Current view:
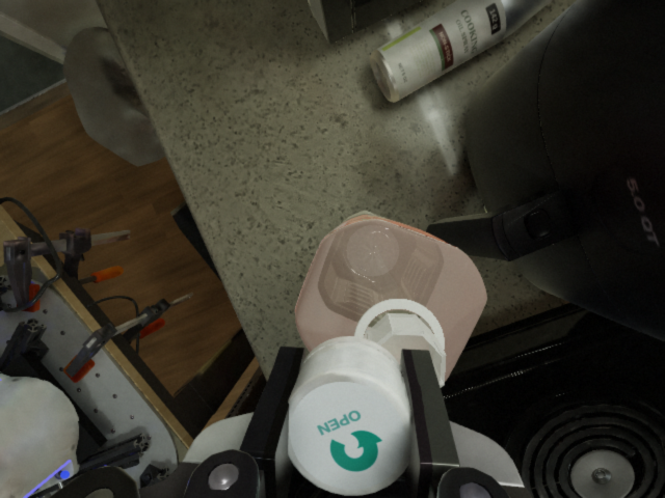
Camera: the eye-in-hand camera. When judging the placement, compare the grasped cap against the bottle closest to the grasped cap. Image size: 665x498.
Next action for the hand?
Shift the grasped cap 16.7 mm to the right. Then slide it straight on.
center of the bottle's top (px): [406, 367]
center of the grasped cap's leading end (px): [351, 388]
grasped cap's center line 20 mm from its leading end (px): [349, 431]
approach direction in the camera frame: [0.08, -0.12, 0.99]
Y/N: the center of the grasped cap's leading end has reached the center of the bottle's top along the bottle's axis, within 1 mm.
no
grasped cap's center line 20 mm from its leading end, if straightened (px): [348, 433]
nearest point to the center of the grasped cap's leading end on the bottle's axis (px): [410, 382]
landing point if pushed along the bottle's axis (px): [352, 372]
